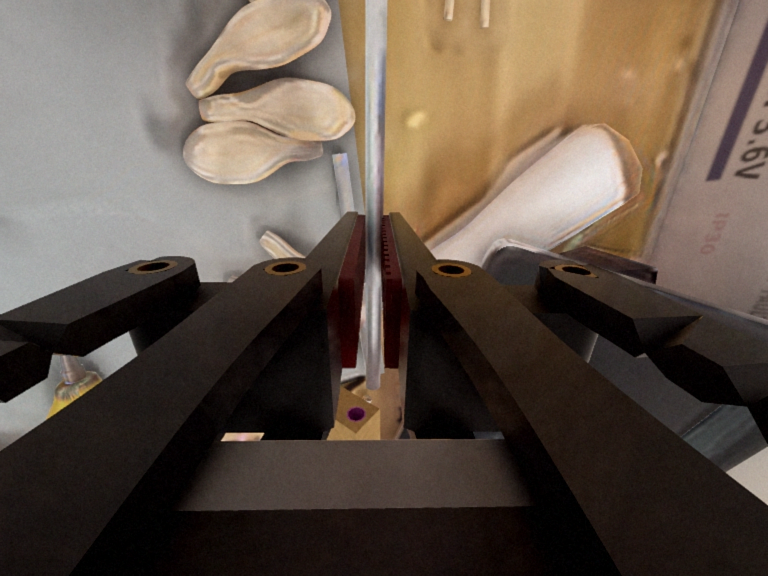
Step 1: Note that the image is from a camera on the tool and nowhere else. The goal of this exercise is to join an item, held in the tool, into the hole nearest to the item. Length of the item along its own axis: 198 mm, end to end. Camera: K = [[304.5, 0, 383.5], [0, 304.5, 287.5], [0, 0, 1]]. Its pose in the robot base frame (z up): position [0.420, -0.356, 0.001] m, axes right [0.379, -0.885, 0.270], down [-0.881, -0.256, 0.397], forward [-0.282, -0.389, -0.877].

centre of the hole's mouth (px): (356,414)
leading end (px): (372,385)
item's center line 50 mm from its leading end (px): (373,284)
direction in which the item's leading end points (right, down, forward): [-0.02, 0.94, 0.33]
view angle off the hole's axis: 43°
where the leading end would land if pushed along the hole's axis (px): (373,413)
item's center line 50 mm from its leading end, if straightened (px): (372,288)
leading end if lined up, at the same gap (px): (355,386)
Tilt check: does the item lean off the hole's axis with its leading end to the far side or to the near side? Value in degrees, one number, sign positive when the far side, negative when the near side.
-5
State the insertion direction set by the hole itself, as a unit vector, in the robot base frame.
[-0.92, -0.39, 0.00]
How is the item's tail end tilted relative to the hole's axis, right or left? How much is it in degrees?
right, 1°
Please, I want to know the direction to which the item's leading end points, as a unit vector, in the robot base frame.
[-0.93, -0.35, 0.08]
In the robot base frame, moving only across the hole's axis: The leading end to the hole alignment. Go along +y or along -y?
+y
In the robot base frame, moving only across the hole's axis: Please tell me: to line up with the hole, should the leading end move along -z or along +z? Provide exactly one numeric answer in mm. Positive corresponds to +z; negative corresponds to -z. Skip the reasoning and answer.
-2
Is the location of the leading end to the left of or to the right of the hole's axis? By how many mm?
right, 8 mm
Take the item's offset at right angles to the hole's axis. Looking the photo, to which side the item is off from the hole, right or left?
Right
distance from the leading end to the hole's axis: 8 mm
